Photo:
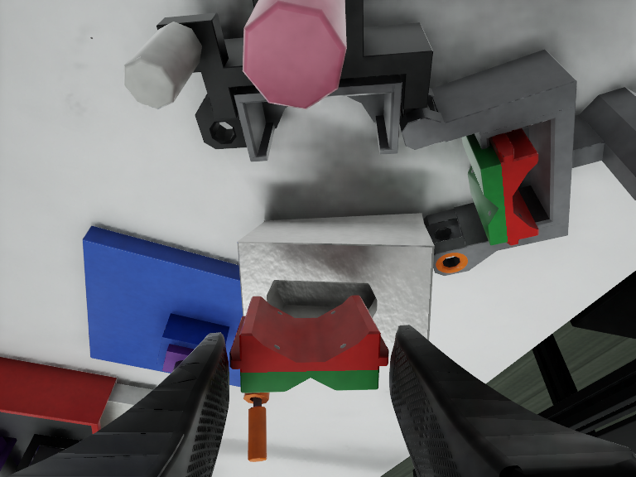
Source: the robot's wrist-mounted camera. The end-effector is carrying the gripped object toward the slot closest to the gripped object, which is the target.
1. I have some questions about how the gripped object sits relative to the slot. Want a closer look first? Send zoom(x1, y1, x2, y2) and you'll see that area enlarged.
zoom(200, 200, 440, 440)
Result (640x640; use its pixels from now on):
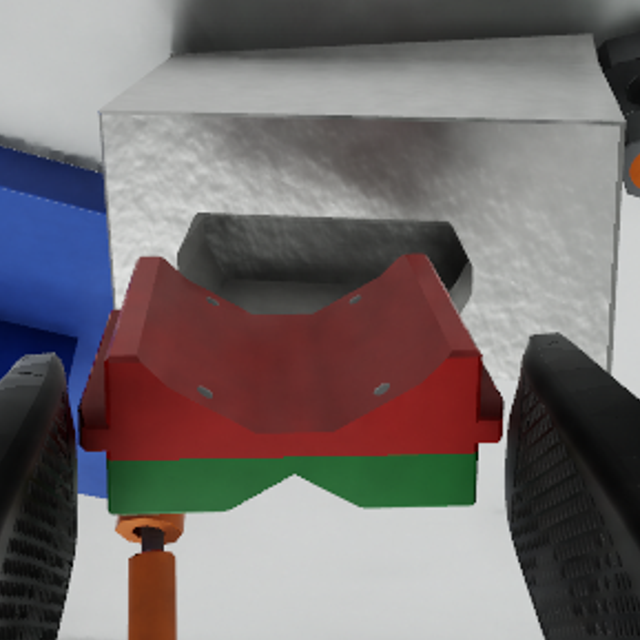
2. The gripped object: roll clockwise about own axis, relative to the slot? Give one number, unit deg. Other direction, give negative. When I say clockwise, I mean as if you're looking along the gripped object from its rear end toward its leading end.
2
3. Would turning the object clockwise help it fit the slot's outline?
No.
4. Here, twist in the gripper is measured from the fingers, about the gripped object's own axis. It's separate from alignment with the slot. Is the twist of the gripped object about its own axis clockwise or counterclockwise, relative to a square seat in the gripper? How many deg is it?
1° clockwise
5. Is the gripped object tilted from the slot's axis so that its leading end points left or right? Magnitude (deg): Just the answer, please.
10° left
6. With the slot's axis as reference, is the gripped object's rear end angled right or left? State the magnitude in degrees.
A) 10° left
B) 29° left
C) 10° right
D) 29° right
C
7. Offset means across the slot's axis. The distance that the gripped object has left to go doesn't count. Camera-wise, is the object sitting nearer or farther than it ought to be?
nearer
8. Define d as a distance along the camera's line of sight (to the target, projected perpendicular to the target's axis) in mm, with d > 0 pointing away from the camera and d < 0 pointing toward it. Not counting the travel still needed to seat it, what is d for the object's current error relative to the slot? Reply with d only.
-2
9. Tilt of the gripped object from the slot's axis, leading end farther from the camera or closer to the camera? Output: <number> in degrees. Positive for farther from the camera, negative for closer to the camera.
9
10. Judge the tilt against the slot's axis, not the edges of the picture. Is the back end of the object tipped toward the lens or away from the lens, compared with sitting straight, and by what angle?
Toward the lens, 9°
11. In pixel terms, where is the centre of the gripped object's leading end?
(283, 316)
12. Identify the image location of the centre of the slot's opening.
(321, 273)
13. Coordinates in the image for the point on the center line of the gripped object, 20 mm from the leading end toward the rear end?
(288, 374)
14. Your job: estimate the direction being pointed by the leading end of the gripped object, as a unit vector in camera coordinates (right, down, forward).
[-0.07, -0.17, 0.98]
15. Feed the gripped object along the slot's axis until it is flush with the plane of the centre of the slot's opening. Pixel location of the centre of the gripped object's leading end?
(308, 253)
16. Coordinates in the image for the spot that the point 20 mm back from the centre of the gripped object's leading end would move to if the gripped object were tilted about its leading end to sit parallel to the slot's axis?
(253, 386)
